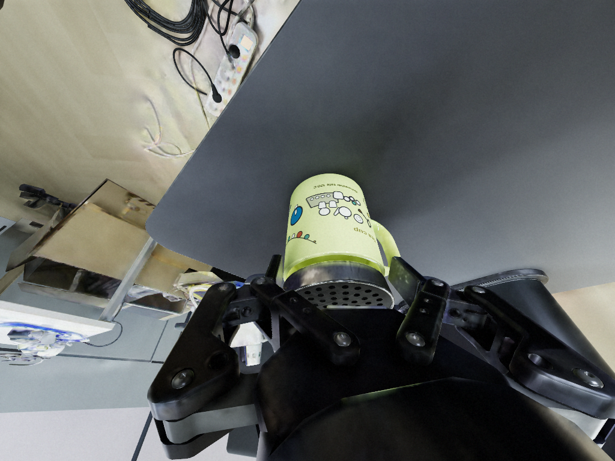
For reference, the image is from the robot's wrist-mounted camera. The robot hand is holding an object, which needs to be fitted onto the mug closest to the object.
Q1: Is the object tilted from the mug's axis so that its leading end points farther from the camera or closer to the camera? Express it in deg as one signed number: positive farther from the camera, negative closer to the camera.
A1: 5
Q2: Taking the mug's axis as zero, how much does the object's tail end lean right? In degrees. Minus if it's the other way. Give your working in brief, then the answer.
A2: Leading end at (333, 288)
10 mm back along its center line: (334, 300)
If it were straight, that would be at (334, 300)
The difference has a component of 0.2 px right
At about 1.23 px/mm, that's 0.2 / 1.23 = 0.2 mm
Its tail end leans asin(0.2 / 10) = 1° that way, so its leading end points left
Answer: 1
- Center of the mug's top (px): (333, 279)
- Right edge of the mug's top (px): (385, 276)
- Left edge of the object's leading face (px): (283, 292)
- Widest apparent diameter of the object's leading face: 102 px
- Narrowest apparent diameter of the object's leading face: 50 px
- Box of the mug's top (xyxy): [283, 252, 385, 298]
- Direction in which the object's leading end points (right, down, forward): [-0.01, -0.72, 0.70]
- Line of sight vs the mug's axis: 65 degrees
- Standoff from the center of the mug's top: 6.3 mm
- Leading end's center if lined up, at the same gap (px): (334, 286)
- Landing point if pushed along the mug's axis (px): (332, 281)
